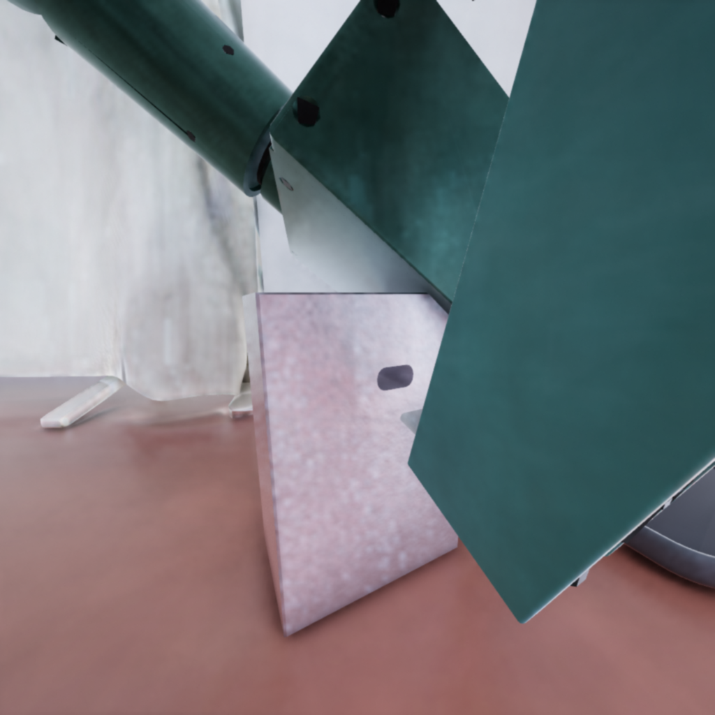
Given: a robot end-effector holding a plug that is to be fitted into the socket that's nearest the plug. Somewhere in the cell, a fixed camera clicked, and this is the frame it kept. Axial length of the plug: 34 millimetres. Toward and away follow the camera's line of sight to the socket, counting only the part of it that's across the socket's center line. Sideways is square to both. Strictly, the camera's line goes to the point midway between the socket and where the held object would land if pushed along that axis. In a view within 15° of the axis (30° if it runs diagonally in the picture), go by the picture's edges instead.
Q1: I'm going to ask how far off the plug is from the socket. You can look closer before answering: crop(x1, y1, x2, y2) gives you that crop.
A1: crop(330, 370, 460, 500)
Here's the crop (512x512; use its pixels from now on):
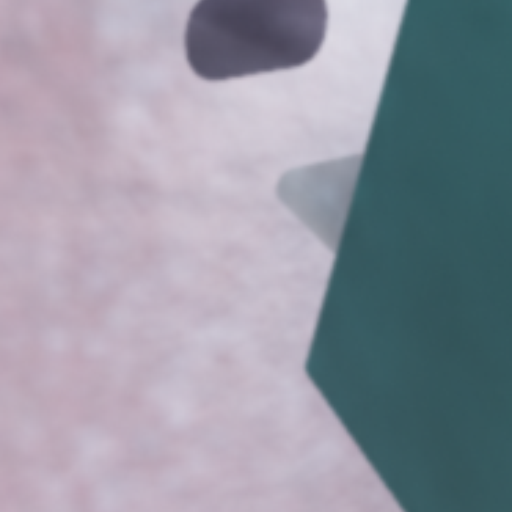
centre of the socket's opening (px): (258, 29)
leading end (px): (329, 173)
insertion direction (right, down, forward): [-0.44, -0.17, 0.88]
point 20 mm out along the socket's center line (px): (468, 118)
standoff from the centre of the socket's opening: 10.8 mm
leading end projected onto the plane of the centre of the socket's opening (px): (234, 119)
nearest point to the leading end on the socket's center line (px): (357, 71)

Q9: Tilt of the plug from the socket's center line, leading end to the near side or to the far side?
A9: near side

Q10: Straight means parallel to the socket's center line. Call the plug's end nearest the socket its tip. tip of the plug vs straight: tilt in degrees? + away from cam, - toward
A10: -6°

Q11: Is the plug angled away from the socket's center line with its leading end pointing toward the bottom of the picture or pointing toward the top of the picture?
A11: up

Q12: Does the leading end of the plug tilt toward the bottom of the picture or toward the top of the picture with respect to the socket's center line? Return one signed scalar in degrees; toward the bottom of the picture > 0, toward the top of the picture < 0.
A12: -10

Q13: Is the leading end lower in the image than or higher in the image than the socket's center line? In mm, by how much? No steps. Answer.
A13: 6.4 mm lower
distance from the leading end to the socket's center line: 6.5 mm
